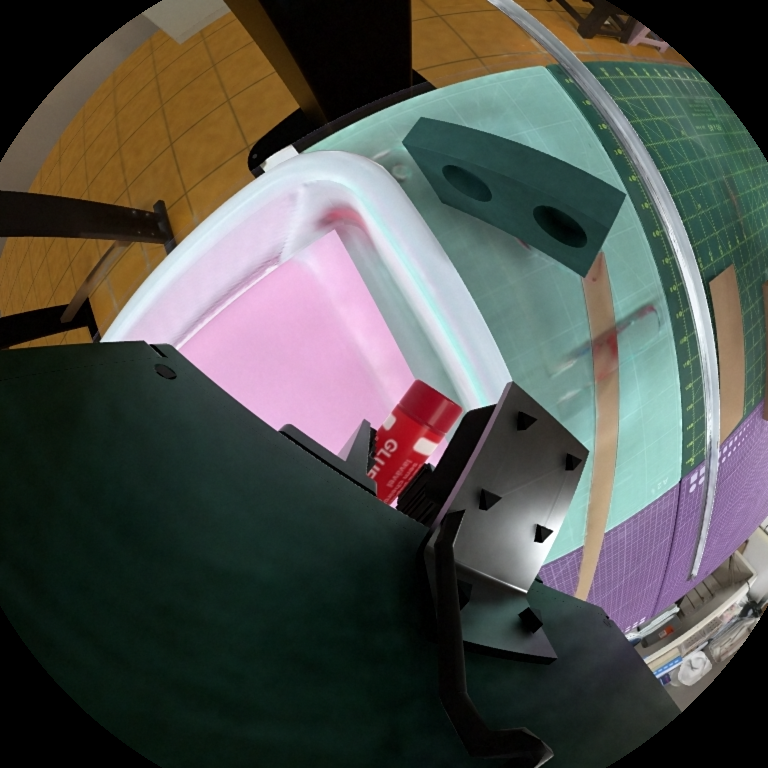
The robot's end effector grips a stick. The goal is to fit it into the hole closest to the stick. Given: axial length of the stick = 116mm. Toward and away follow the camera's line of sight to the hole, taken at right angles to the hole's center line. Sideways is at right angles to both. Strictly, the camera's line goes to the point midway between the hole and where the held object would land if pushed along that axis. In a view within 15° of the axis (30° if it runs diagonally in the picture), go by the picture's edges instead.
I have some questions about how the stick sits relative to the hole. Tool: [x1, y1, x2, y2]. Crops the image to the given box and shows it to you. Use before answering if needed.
[280, 130, 710, 560]
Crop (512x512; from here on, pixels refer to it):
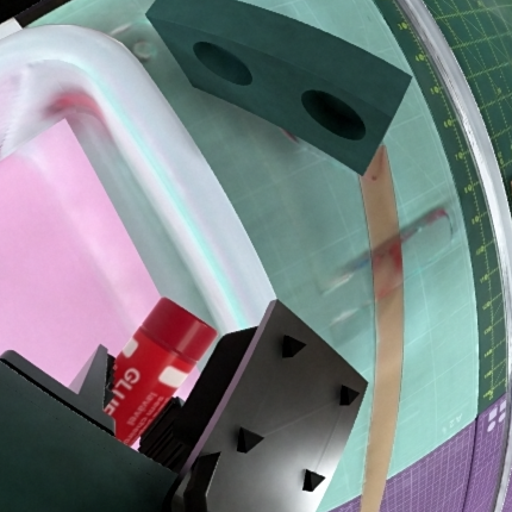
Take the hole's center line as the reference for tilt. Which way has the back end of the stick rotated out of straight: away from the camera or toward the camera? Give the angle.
Toward the camera, 13°
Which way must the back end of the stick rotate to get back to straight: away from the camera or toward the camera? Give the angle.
Away from the camera, 13°
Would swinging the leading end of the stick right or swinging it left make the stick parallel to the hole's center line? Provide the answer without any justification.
Right
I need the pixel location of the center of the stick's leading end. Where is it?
(191, 314)
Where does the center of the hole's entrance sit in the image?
(333, 115)
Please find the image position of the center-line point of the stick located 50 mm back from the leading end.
(121, 415)
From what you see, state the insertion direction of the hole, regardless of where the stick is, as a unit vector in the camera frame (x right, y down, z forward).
[0.51, -0.81, -0.29]
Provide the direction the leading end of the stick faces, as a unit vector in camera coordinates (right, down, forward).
[0.55, -0.84, -0.06]
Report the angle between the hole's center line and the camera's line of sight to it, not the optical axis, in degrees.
64°
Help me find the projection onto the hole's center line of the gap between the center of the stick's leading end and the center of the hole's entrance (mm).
98.4 mm
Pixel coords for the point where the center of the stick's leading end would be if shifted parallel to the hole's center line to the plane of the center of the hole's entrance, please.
(321, 108)
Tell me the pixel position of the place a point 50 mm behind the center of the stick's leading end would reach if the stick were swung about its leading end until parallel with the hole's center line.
(125, 405)
